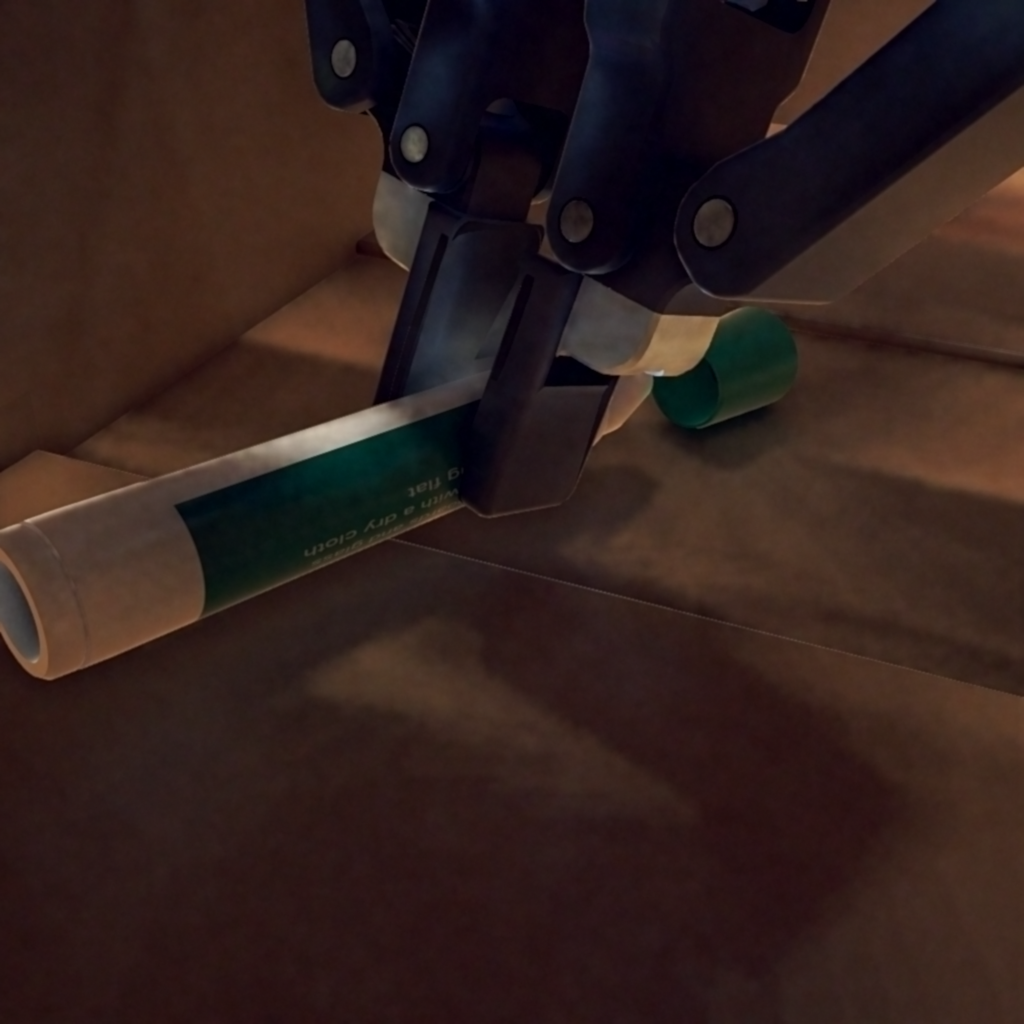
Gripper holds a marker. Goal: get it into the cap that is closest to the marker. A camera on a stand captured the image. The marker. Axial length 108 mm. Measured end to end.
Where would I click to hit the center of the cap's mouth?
(684, 386)

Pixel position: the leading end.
(634, 376)

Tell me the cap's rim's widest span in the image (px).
81 px

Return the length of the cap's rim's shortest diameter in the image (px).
63 px

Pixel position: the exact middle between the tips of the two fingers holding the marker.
(464, 467)

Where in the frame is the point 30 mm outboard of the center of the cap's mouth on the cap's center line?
(574, 433)

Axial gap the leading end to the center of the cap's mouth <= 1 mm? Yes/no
No

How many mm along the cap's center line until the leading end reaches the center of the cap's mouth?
11.4 mm

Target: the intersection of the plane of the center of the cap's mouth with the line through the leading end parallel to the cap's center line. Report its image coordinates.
(674, 360)

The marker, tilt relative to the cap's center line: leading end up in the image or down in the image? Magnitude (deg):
Down, 1°

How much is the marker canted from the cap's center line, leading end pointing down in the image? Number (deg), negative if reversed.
1
